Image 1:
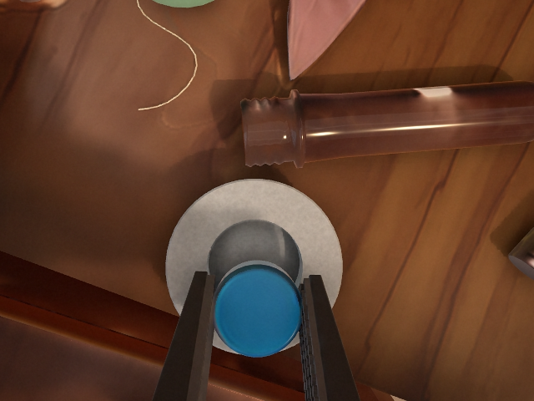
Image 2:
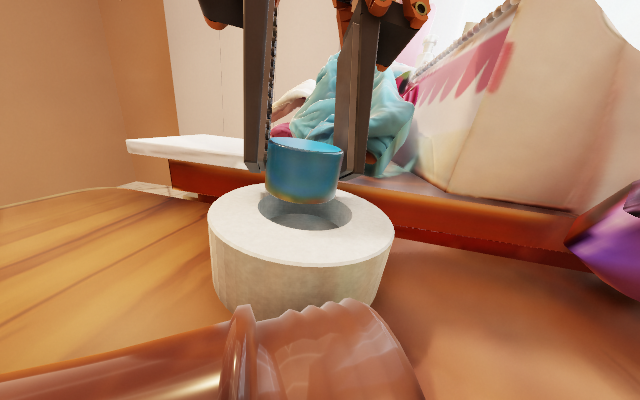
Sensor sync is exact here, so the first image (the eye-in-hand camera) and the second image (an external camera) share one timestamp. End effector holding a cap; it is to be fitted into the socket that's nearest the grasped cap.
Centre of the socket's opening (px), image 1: [254, 267]
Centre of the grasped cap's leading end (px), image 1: [256, 302]
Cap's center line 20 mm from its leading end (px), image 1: [257, 310]
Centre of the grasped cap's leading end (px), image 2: [300, 189]
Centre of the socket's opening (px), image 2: [306, 206]
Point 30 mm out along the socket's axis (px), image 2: [315, 128]
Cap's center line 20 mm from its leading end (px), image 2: [306, 145]
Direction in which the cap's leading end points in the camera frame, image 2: [-0.16, 0.90, 0.40]
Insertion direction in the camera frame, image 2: [-0.13, 0.93, 0.35]
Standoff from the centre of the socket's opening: 3.2 mm
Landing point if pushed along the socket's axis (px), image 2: [300, 195]
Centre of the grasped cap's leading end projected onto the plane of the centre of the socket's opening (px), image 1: [256, 300]

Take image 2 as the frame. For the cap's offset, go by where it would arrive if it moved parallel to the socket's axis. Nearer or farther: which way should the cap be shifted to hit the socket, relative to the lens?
Nearer

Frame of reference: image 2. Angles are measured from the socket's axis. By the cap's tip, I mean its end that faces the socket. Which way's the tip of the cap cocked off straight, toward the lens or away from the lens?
Away

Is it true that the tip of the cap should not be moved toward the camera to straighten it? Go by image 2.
No
